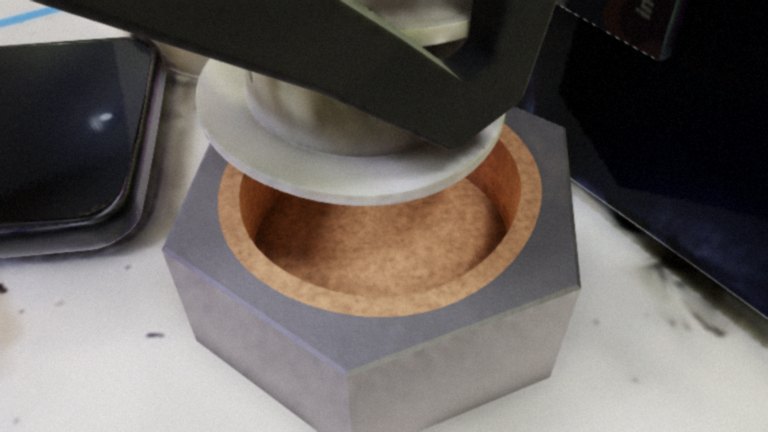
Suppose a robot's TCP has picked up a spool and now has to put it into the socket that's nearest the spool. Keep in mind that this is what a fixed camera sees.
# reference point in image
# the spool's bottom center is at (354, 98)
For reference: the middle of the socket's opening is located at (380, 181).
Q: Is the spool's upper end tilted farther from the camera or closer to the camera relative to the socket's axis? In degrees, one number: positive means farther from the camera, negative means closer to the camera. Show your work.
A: If it were straight, the spool would be seen about 53° from end-on
It's seen about 54° from end-on
Its upper end leans 54 - 53 = 1° farther from the camera, so its bottom points closer to the camera
Final answer: 1
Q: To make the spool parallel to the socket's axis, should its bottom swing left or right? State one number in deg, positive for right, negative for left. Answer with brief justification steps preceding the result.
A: Bottom at (354, 98)
20 mm back along its center line: (360, 2)
If it were straight, that would be at (350, 2)
The difference has a component of 10.3 px right
At about 5.93 px/mm, that's 10.3 / 5.93 = 1.7 mm
Its upper end leans asin(1.7 / 20) = 5° that way, so its bottom points left
Final answer: 5
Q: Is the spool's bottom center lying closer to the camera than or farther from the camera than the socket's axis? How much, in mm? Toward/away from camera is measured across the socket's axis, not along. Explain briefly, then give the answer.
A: Bottom at (354, 98), socket at (380, 181)
Gap along the axis ≈ 19.7 mm
Pushed straight in, it lands at (357, 173)
Its miss has a component of 8.6 px farther from the camera
Scale that way ≈ 3.3 px/mm
Offset = 8.6 / 3.3 = 2.6 mm
Final answer: farther, 2.6 mm
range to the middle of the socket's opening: 14.1 cm
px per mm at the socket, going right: 4.8
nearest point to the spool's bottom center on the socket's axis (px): (380, 106)
